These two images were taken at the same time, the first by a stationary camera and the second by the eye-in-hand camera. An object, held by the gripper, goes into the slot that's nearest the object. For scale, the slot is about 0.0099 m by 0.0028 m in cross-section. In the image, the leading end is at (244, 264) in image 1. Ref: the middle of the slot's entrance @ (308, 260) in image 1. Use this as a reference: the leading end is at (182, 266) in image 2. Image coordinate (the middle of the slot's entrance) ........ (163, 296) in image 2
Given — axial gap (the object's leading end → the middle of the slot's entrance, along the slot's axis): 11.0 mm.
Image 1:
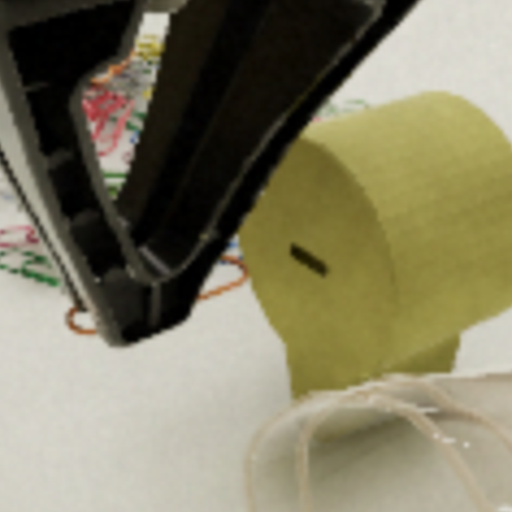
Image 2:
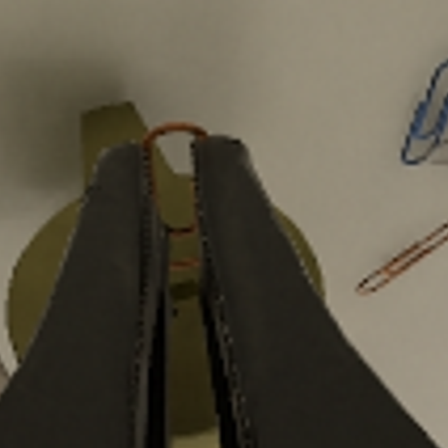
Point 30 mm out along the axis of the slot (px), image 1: (152, 324)
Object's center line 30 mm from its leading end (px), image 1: (78, 326)
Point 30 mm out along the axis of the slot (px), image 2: (144, 176)
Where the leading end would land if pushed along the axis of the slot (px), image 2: (187, 304)
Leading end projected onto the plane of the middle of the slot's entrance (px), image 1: (299, 242)

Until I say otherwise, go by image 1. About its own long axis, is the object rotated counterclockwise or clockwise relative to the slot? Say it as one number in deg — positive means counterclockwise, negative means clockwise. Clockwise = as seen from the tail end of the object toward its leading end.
-11

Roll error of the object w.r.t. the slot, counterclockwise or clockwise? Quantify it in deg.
Clockwise, 11 degrees

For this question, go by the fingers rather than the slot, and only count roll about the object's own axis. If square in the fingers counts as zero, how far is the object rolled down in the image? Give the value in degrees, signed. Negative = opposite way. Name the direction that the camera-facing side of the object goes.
-1

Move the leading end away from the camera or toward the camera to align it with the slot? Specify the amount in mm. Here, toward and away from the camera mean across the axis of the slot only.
Toward, 1 mm
